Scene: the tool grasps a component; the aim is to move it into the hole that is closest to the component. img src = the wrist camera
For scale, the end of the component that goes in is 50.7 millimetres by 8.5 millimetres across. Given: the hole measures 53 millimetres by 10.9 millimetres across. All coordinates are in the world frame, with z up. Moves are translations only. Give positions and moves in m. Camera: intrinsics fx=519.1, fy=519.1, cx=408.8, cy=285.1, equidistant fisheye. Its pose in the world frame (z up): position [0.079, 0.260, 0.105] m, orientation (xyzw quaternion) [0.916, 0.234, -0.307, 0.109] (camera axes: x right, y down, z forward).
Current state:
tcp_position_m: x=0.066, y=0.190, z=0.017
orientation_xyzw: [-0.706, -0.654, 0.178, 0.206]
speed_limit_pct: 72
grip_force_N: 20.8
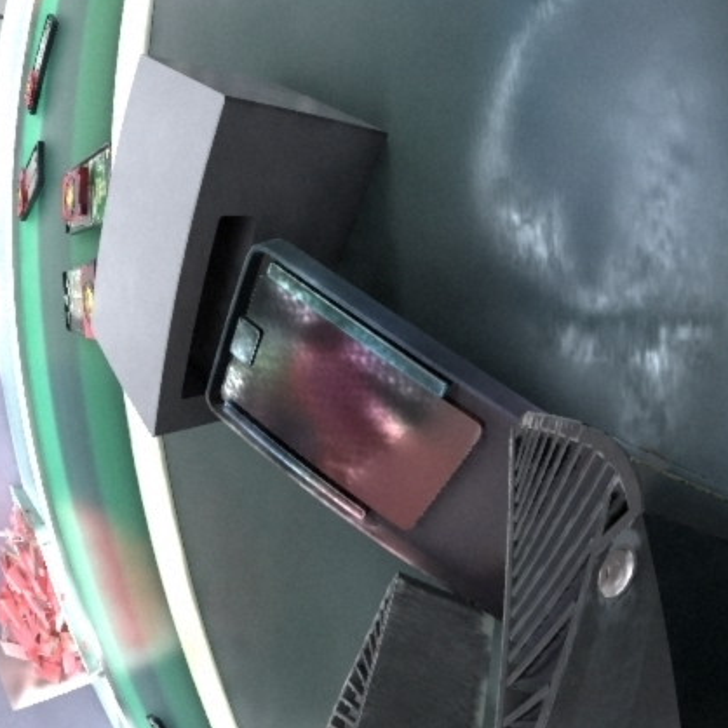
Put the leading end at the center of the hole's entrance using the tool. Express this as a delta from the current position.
x=-0.007, y=-0.001, z=0.001
